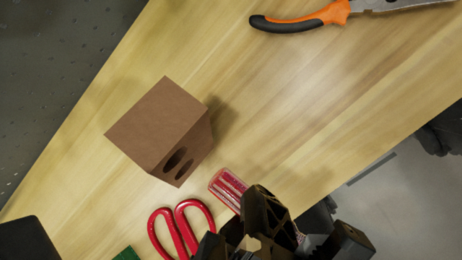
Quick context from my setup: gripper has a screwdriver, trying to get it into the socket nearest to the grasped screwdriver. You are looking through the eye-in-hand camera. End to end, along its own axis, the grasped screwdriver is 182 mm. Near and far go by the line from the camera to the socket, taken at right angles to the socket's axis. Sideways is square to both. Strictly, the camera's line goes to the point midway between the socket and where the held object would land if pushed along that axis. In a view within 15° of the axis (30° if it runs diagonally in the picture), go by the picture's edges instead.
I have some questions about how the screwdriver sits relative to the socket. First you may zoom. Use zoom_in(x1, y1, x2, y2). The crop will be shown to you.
zoom_in(120, 80, 250, 210)
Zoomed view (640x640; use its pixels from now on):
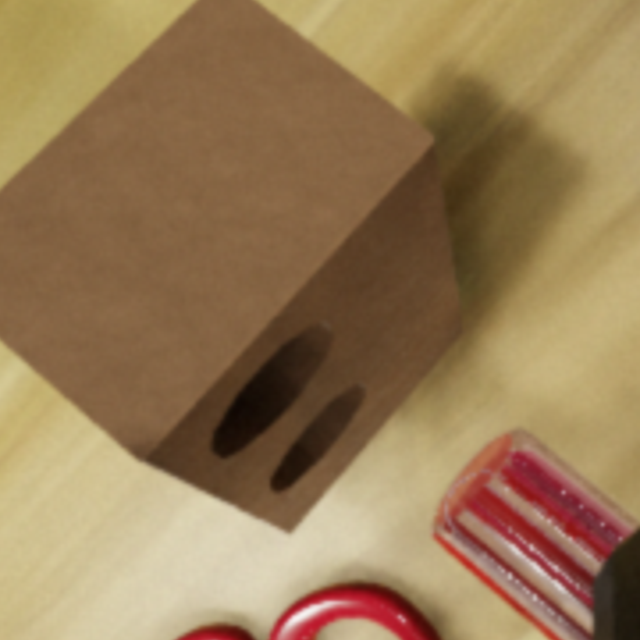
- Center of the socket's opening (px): (274, 389)
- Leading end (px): (470, 476)
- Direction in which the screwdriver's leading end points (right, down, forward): [-0.77, -0.56, 0.30]
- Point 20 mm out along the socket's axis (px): (372, 470)
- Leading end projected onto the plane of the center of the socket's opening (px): (313, 346)

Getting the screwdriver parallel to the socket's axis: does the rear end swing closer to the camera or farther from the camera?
Farther

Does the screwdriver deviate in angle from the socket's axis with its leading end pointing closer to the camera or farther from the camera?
Farther
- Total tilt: 7 deg
